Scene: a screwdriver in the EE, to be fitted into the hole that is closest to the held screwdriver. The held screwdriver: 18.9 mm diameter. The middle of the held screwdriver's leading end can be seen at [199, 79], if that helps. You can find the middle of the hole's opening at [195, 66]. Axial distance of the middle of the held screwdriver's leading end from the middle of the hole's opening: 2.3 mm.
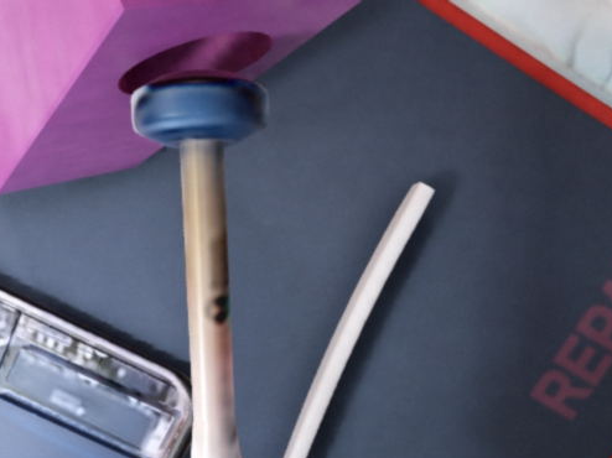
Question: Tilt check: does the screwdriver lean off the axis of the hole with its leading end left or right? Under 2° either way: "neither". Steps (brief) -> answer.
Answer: Leading end at [199, 79]
50 mm back along its center line: [212, 430]
If it were straight, that would be at [291, 420]
The difference has a component of 78.7 px left
At about 6.67 px/mm, that's 78.7 / 6.67 = 11.8 mm
Its tail end leans asin(11.8 / 50) = 14° that way, so its leading end points right
So: right

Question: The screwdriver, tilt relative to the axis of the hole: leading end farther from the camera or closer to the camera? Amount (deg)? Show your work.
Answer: If it were straight, the screwdriver would be seen about 76° from end-on
It's seen about 77° from end-on
Its tail end leans 77 - 76 = 1° farther from the camera, so its leading end points closer to the camera
So: 1° closer

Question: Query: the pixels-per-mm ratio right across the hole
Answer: 7.2

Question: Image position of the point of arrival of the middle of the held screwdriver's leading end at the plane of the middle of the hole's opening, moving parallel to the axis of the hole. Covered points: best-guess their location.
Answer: [194, 63]
